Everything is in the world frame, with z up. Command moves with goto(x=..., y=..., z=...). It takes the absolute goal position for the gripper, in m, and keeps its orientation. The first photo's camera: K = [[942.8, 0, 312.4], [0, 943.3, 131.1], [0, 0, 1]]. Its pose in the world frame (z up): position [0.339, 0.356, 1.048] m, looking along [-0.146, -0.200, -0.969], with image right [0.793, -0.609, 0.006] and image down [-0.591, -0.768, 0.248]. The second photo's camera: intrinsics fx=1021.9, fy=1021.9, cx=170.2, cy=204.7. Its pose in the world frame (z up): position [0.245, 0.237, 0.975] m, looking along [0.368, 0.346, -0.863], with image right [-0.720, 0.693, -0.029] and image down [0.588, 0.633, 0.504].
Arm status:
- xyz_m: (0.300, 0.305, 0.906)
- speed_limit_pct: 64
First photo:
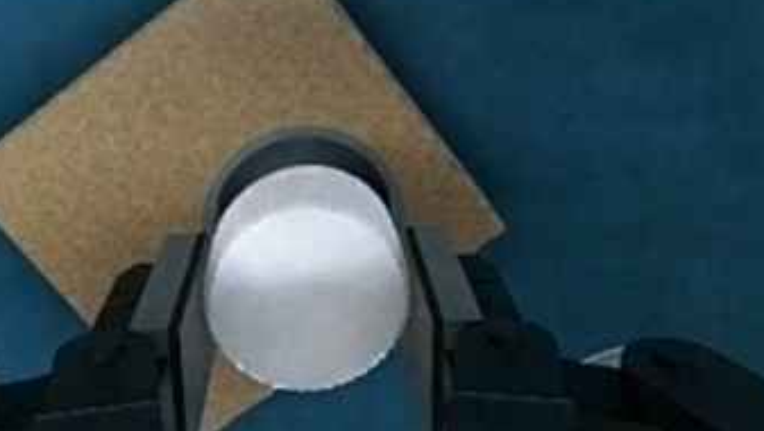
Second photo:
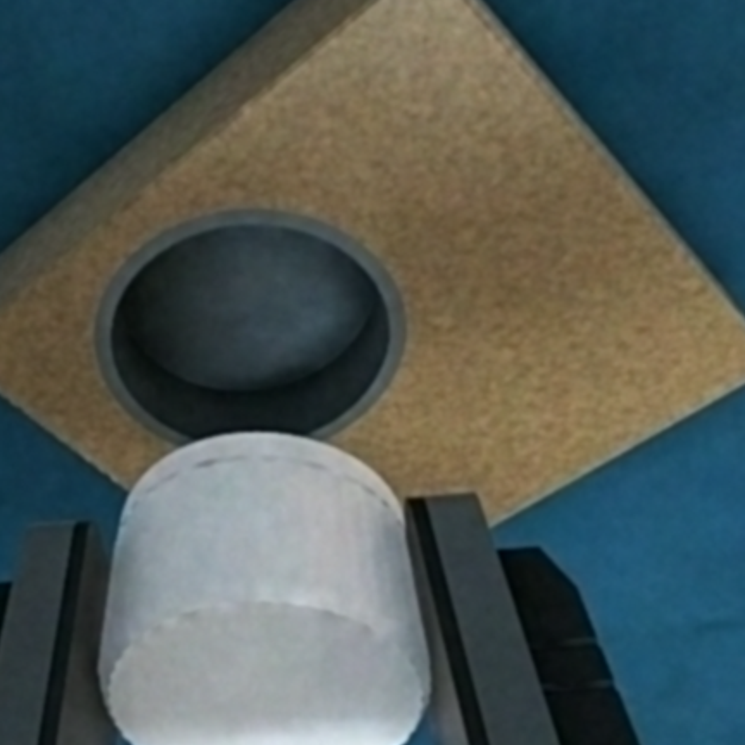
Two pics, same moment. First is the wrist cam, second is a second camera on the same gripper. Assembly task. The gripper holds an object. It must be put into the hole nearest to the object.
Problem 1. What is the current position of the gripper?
(0.300, 0.305, 0.906)

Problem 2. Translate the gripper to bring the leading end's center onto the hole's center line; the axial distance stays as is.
goto(x=0.297, y=0.301, z=0.906)

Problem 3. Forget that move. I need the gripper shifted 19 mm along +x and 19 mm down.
goto(x=0.319, y=0.305, z=0.887)
